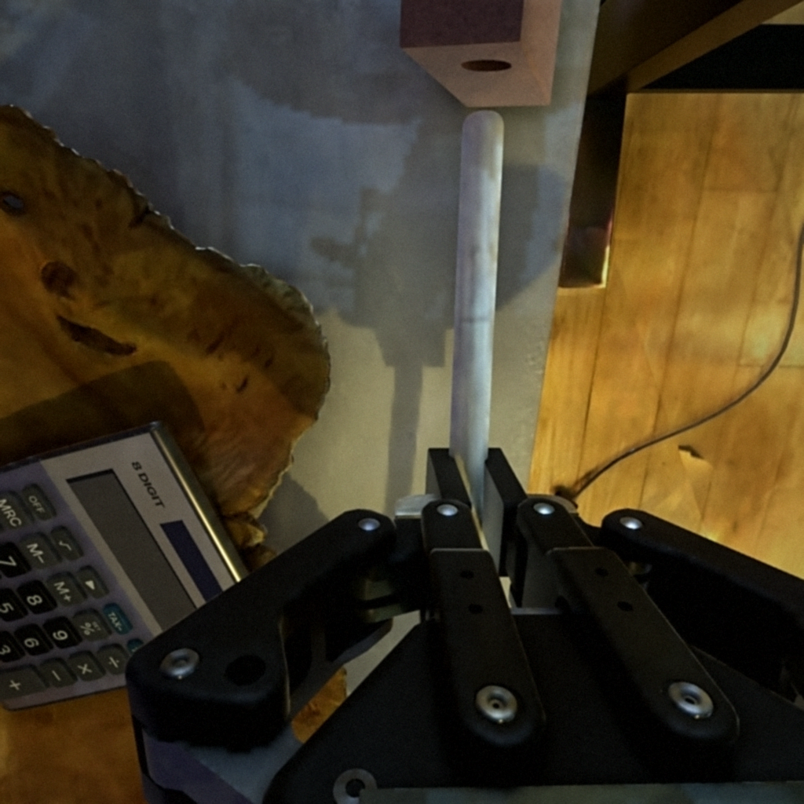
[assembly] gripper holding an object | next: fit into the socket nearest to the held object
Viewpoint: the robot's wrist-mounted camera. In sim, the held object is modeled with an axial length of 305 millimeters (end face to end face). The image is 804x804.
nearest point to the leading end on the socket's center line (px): (482, 110)
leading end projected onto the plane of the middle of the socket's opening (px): (487, 68)
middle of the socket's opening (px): (486, 65)
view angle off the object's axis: 70.7°
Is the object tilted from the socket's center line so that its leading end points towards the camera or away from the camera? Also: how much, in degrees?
away, 9.2°
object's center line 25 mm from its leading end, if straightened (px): (475, 209)
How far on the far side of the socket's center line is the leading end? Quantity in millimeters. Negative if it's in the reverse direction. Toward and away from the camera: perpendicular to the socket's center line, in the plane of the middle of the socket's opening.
2.3
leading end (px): (483, 112)
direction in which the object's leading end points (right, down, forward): [0.02, -0.99, -0.15]
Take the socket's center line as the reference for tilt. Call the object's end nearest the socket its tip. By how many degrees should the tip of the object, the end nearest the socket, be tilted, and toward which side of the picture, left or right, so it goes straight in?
2.6° to the right
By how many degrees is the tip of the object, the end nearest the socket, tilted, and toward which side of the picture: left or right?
2.6° to the left
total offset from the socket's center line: 2.3 mm
